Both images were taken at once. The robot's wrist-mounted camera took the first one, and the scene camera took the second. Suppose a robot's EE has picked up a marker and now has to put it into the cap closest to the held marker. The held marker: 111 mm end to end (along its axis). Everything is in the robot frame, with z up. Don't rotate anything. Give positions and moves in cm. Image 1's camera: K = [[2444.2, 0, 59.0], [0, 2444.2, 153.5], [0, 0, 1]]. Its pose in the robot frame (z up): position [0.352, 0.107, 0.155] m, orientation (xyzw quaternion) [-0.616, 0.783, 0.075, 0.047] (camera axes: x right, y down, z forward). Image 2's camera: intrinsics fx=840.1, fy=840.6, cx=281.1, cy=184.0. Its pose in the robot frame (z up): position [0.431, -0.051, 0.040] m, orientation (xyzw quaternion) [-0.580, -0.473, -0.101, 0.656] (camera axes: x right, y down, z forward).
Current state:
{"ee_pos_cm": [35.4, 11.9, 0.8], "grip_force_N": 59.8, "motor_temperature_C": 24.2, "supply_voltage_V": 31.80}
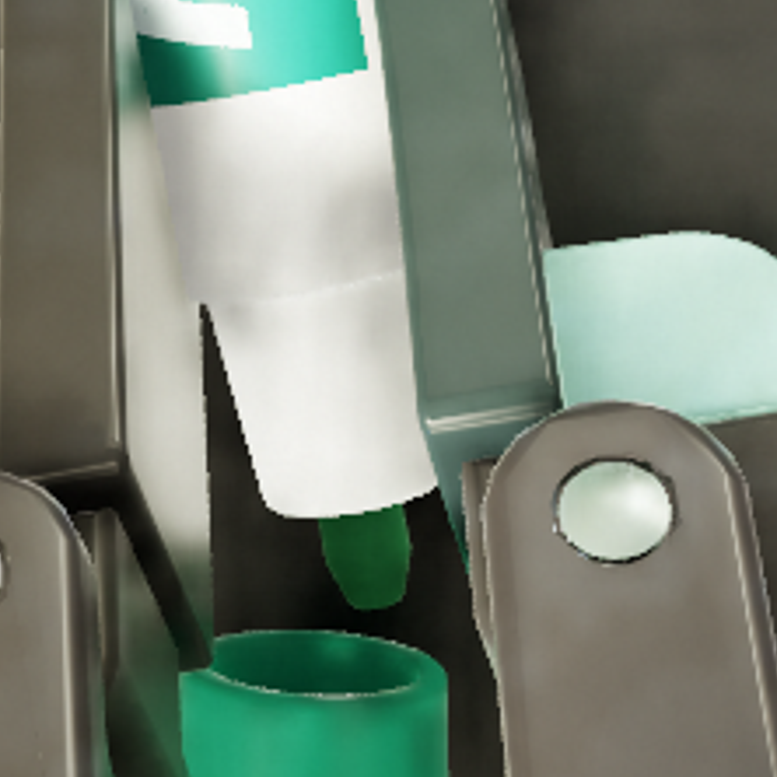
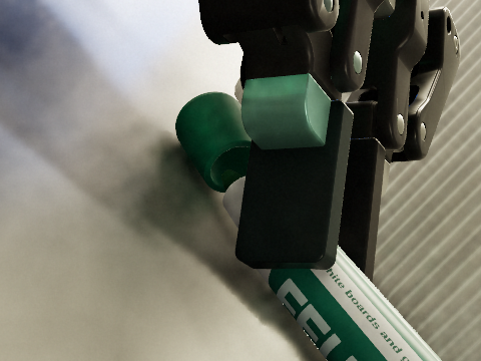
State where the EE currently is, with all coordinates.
[35.4, 11.9, 0.8]
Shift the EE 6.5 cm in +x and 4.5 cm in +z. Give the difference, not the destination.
[6.5, 0.0, 4.5]
